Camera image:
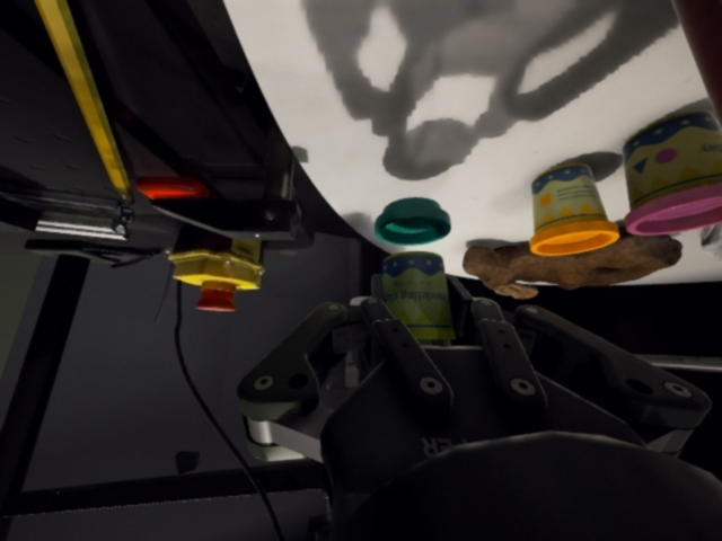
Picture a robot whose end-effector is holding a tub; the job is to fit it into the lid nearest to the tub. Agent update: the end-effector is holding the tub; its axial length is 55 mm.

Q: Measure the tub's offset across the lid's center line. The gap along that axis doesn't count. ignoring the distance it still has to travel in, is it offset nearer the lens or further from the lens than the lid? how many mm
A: nearer the lens, 6 mm
